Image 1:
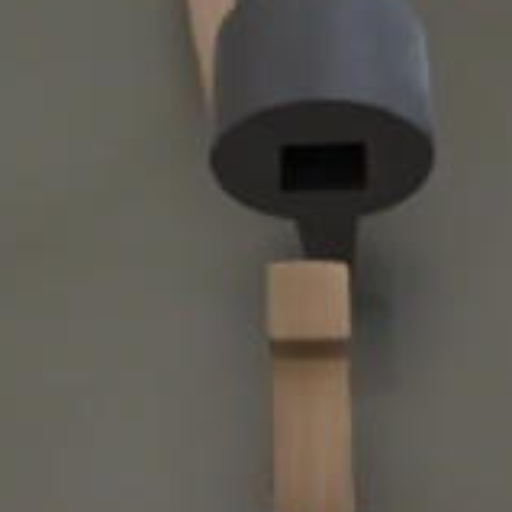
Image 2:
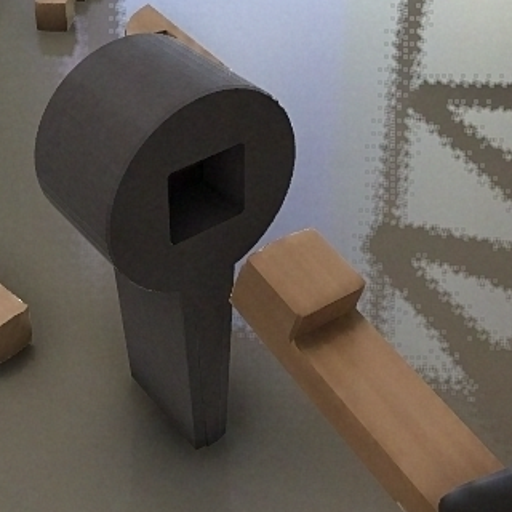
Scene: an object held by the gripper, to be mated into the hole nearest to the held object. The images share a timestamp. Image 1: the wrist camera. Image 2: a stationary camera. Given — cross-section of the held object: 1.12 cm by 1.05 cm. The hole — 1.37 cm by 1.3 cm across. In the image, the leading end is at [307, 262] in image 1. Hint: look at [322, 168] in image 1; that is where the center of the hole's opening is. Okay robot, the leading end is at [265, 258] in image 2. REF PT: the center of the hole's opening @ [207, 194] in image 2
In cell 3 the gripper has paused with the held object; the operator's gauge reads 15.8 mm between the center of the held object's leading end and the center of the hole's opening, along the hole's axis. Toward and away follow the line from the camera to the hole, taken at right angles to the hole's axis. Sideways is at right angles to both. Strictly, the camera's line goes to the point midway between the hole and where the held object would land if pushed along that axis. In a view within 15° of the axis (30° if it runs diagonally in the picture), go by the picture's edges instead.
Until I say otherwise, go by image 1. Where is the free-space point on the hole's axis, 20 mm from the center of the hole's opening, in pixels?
[325, 287]

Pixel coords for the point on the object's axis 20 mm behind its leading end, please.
[310, 401]

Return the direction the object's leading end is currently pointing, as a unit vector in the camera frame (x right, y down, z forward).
[-0.03, -0.99, 0.17]

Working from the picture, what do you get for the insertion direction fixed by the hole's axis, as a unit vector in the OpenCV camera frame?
[-0.02, -0.91, 0.41]

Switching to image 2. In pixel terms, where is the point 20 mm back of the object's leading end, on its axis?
[371, 376]

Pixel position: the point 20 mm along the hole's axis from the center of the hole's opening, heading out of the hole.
[301, 267]

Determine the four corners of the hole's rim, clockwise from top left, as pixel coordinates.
[167, 174], [244, 141], [244, 212], [170, 247]

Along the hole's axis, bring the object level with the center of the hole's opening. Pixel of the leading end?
[193, 201]

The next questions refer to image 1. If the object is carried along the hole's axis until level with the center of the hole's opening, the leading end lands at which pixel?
[306, 169]

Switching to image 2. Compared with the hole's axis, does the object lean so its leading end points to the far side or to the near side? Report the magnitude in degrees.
11 degrees to the near side

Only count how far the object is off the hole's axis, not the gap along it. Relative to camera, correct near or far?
Far

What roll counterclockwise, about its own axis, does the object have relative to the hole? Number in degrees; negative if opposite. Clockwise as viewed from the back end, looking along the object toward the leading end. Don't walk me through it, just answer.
-3

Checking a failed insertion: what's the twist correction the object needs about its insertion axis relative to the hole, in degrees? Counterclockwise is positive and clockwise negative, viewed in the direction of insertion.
3°

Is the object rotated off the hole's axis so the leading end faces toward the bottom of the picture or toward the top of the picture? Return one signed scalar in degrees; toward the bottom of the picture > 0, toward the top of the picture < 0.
-9

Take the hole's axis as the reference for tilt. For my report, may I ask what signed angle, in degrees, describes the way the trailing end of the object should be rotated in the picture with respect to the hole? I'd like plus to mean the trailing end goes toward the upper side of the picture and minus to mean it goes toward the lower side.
+9°
